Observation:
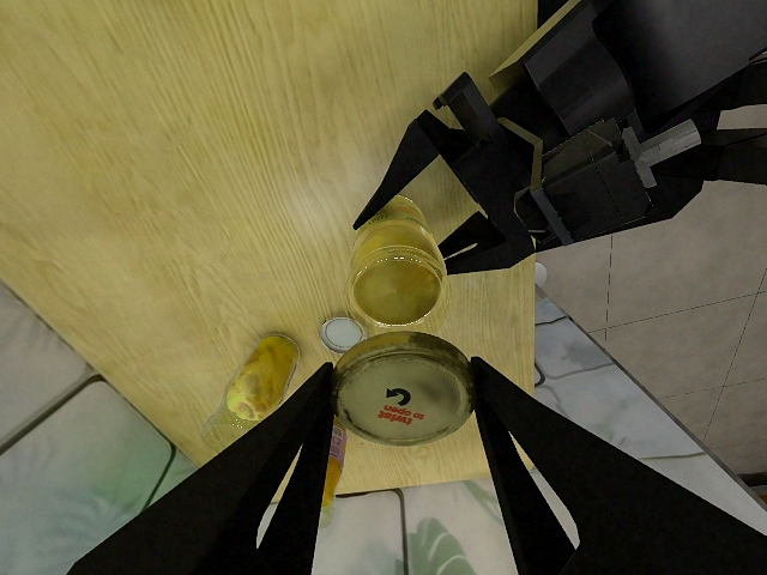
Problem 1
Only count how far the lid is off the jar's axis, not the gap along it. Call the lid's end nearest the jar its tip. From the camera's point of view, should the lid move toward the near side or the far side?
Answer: Toward the near side.

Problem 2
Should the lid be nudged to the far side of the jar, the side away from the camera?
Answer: No

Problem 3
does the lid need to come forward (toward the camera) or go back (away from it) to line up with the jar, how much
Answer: forward, 17.8 mm
